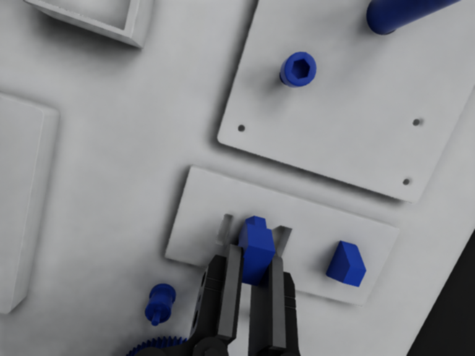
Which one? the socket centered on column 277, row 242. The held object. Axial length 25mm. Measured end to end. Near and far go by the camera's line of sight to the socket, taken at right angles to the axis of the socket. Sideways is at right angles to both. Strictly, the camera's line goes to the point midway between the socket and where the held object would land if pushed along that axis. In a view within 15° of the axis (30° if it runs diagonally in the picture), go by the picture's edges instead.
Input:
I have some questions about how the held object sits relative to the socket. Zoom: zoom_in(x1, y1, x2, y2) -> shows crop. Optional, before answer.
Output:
zoom_in(210, 170, 340, 300)
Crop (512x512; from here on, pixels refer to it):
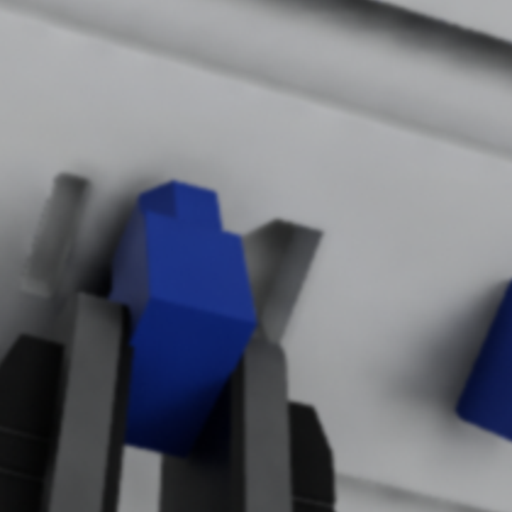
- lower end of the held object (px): (159, 237)
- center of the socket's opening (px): (263, 284)
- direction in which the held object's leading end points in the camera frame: [-0.01, -0.45, 0.89]
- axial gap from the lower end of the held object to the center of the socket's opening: 3 mm
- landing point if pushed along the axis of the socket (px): (157, 228)
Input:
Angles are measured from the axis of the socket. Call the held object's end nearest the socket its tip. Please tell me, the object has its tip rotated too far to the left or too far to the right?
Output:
Too far to the right.
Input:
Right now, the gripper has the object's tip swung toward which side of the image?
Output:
Right
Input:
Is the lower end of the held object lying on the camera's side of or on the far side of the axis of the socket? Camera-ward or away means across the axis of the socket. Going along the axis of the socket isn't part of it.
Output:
camera's side
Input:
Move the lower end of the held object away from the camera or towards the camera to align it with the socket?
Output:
away
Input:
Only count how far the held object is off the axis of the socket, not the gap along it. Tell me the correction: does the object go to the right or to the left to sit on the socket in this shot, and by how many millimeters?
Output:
To the right, 11 millimeters
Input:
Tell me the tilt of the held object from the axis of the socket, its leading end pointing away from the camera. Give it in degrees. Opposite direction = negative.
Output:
-11
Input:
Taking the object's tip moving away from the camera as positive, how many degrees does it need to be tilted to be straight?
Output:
11°
